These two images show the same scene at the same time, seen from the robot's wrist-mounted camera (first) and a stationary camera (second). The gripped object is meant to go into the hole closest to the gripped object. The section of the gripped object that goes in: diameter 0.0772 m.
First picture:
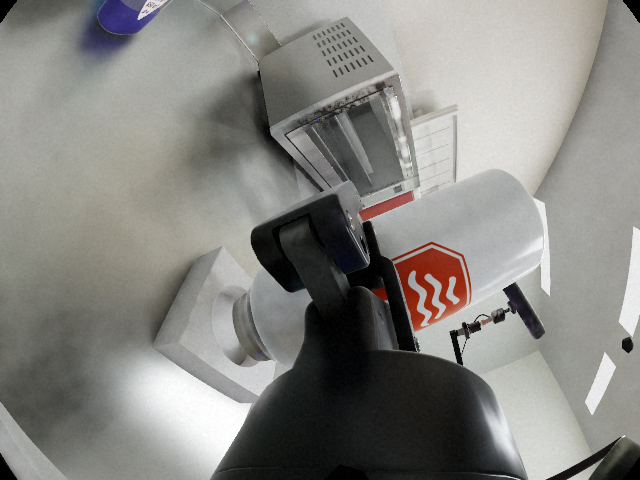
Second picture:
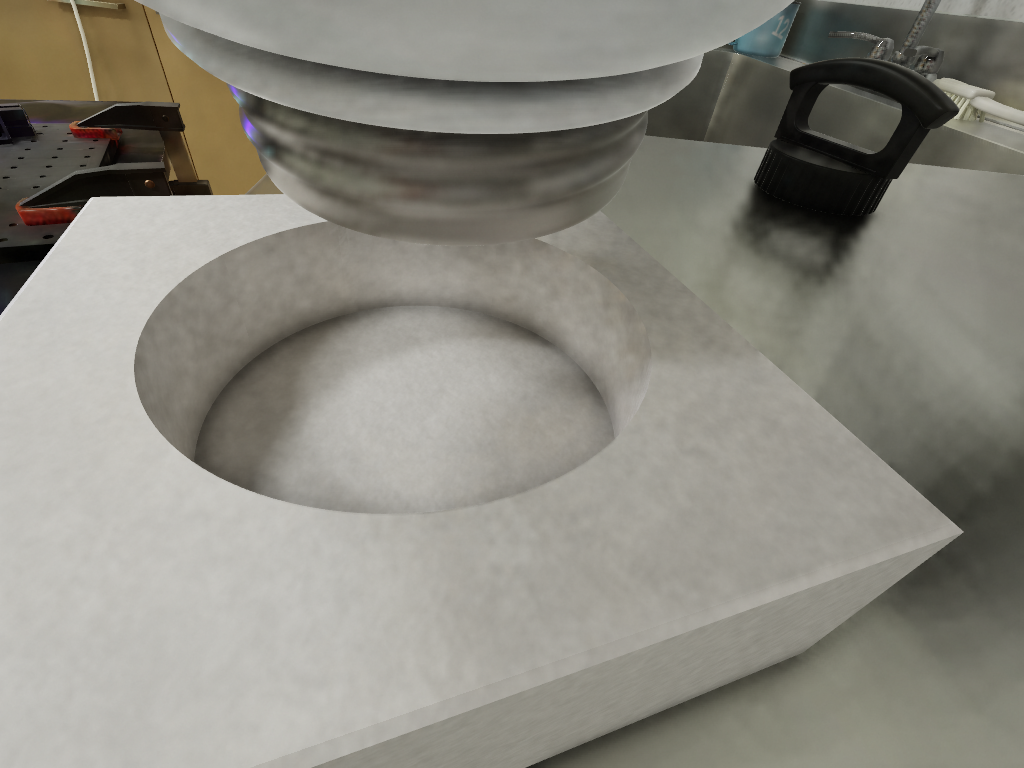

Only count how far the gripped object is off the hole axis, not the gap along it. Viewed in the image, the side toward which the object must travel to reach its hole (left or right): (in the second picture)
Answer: Left

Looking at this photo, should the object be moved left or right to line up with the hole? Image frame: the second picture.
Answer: It should be moved left.

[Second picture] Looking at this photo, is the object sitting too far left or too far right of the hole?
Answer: It's sitting too far right.

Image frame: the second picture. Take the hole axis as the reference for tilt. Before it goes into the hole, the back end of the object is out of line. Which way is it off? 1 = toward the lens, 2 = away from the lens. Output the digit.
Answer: 1

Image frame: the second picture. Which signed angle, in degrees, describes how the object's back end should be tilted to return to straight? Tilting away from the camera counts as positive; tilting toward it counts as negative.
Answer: +10°

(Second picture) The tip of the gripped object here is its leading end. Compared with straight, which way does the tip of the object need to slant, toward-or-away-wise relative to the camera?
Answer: Toward the camera

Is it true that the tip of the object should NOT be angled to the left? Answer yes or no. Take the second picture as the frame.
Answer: no

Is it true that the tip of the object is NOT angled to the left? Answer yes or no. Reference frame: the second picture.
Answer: yes

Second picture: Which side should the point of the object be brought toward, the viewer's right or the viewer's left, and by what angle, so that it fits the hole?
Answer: The viewer's left, 2°

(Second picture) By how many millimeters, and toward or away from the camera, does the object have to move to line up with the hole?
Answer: 15.6 mm toward the camera.

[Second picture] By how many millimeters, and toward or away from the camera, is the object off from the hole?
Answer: 15.6 mm away from the camera.

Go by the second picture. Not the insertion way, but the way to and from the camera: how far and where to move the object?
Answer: 15.6 mm closer to the camera
